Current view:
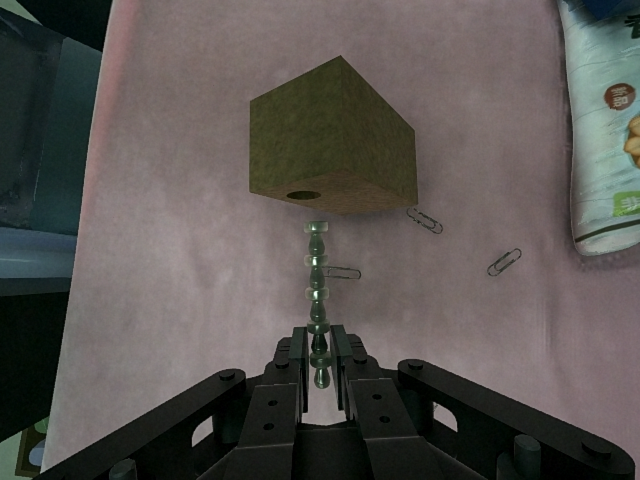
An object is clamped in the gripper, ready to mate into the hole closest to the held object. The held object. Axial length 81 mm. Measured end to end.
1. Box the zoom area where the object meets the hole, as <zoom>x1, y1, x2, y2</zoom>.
<zoom>240, 140, 390, 290</zoom>
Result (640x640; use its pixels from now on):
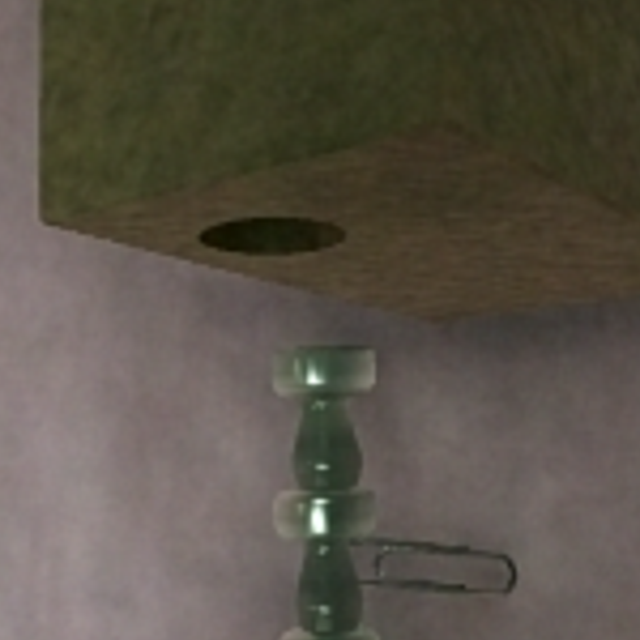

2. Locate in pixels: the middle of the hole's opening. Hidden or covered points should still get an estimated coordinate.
x=272, y=237

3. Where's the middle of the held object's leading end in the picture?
x=322, y=347

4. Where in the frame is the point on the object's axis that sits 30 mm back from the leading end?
x=333, y=611

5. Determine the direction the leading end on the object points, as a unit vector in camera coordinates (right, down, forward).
[-0.04, -1.00, -0.04]

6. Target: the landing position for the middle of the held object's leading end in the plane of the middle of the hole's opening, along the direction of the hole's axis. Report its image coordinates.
x=320, y=228

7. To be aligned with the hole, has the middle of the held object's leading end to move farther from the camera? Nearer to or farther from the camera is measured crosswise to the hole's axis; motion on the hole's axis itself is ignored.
Yes

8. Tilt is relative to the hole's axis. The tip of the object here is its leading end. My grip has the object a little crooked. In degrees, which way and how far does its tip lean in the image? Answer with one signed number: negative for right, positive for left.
2°

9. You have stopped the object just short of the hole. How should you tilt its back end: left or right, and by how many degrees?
Left, 2°

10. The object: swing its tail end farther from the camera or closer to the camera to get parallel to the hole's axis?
Closer
